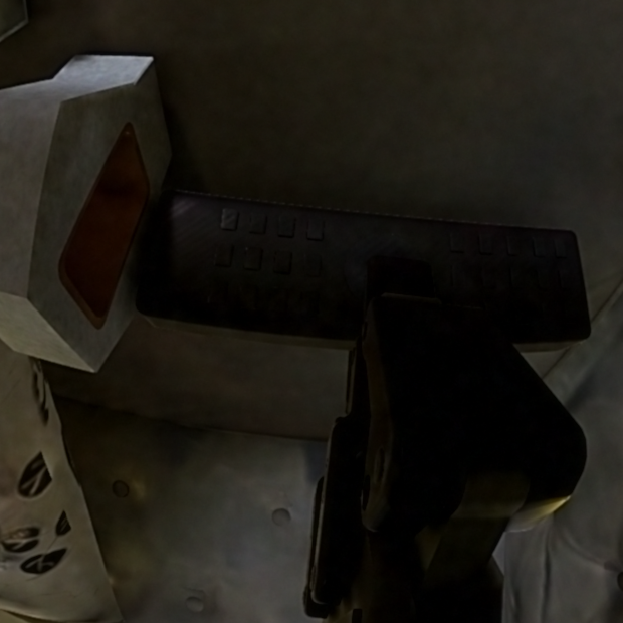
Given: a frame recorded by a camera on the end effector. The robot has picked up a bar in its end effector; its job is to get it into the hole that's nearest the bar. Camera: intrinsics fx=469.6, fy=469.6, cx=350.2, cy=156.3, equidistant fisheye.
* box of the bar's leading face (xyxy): [131, 187, 171, 324]
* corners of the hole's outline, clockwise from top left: (127, 125), (148, 193), (101, 323), (60, 266)
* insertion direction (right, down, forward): [-1.00, -0.08, -0.05]
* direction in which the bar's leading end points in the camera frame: [-0.99, -0.12, -0.11]
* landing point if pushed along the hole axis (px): (147, 256)
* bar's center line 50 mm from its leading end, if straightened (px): (291, 273)
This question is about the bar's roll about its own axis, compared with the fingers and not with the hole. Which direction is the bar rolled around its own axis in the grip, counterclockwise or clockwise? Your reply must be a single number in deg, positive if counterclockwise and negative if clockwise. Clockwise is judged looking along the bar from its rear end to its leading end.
+29
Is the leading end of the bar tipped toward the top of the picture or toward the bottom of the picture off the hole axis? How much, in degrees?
up, 1°
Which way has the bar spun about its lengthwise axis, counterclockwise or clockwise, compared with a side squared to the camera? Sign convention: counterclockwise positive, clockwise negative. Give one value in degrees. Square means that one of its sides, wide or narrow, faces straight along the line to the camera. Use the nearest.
-19
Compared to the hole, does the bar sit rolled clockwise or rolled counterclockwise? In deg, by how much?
counterclockwise, 12°
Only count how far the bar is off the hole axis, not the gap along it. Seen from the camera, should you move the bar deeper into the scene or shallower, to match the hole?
Shallower
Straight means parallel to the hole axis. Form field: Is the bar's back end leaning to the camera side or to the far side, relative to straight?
The back end leans 4° to the far side.
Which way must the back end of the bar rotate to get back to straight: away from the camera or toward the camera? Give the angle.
Toward the camera, 4°
